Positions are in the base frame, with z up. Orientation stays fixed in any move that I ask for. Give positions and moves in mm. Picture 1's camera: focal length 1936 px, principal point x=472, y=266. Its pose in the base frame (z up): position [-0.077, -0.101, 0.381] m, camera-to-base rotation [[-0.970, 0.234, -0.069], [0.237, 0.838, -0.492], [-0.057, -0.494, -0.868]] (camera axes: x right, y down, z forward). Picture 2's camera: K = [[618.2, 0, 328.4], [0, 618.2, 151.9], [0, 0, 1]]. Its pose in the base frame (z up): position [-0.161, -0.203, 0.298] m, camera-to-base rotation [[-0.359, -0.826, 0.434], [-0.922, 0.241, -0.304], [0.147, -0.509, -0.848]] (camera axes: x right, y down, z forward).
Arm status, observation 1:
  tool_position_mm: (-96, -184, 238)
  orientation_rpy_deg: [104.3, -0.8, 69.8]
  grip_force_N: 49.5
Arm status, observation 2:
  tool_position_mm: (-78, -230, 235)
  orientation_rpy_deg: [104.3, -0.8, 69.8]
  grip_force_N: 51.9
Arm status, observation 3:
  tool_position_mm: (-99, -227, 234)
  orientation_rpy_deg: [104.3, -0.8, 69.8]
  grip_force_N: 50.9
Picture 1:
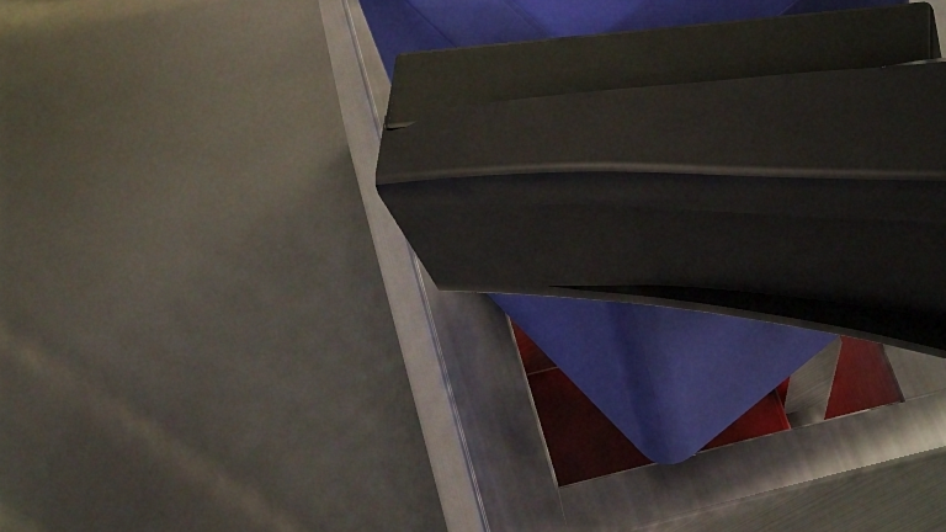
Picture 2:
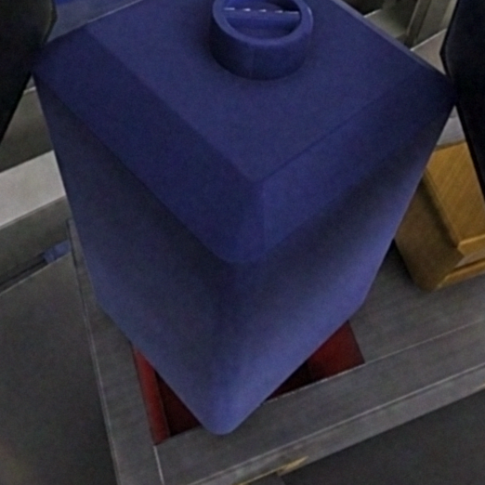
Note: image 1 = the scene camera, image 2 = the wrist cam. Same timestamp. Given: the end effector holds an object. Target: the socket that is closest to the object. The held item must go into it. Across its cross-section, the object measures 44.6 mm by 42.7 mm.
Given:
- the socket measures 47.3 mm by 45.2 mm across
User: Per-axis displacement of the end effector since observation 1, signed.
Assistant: (-3, -43, -4)
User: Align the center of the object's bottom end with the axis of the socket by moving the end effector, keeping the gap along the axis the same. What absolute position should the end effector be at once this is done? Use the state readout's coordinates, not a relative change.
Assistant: (-99, -227, 234)
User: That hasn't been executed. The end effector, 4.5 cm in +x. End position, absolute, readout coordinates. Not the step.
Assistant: (-54, -227, 234)
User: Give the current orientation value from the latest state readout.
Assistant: [104.3, -0.8, 69.8]
